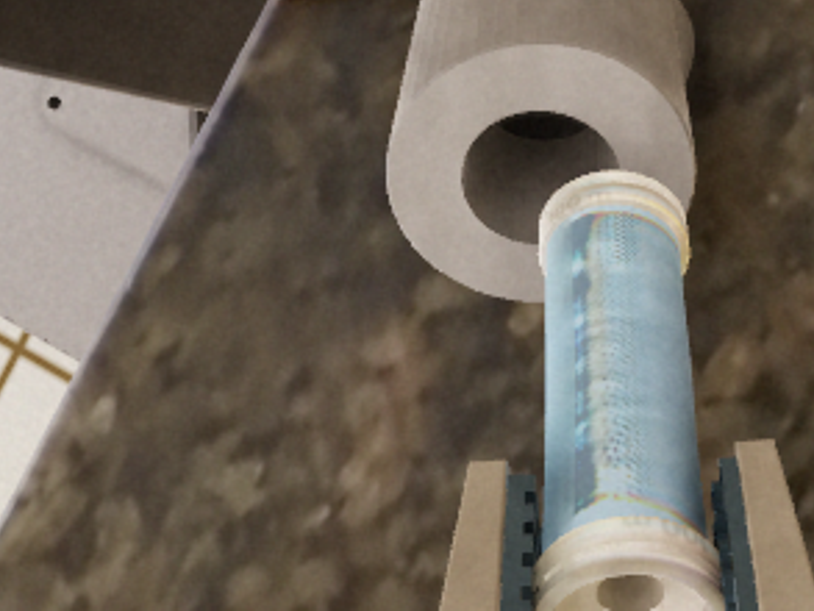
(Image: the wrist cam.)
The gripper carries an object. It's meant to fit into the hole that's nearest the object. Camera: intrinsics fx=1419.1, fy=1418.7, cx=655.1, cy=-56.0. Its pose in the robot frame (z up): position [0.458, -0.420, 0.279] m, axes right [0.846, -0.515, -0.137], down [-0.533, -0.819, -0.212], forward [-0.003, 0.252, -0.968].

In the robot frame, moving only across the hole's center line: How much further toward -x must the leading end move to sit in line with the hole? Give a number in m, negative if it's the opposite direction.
0.0086

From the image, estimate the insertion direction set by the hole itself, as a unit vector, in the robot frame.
[0.17, 0.59, -0.79]

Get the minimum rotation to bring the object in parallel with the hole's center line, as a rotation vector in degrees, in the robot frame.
[-5, 3, 1]

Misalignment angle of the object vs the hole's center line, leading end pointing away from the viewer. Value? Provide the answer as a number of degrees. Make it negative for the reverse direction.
-6

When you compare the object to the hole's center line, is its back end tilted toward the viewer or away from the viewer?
Away

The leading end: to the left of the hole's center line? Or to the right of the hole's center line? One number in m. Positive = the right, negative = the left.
0.0101

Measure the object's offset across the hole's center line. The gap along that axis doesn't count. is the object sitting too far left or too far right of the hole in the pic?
too far right
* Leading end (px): (613, 225)
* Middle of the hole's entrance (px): (541, 178)
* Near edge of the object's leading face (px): (613, 167)
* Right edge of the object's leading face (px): (686, 224)
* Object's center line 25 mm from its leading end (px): (619, 361)
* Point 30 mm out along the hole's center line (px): (537, 310)
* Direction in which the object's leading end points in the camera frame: [-0.06, -0.50, 0.86]
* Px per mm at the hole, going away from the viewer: 5.8
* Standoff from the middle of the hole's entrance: 0.0122 m
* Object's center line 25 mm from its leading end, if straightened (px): (618, 344)
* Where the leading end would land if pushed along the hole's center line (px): (610, 176)
